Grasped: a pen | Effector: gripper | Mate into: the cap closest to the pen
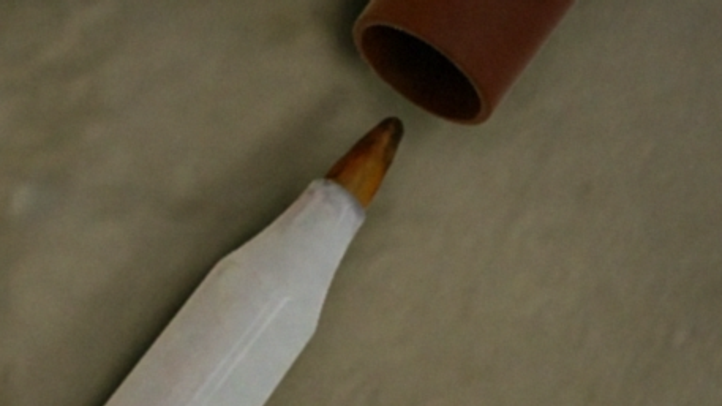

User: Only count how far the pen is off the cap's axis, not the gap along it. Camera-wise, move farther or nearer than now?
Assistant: Nearer
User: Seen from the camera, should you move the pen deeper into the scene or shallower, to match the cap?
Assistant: Shallower
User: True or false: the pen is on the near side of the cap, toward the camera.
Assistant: False
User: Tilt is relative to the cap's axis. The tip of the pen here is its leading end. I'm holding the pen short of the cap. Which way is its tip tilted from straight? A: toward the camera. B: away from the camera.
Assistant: B
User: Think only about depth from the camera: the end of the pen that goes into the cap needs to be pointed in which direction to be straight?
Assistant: Toward the camera
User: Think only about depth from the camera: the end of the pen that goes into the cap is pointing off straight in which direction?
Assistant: Away from the camera
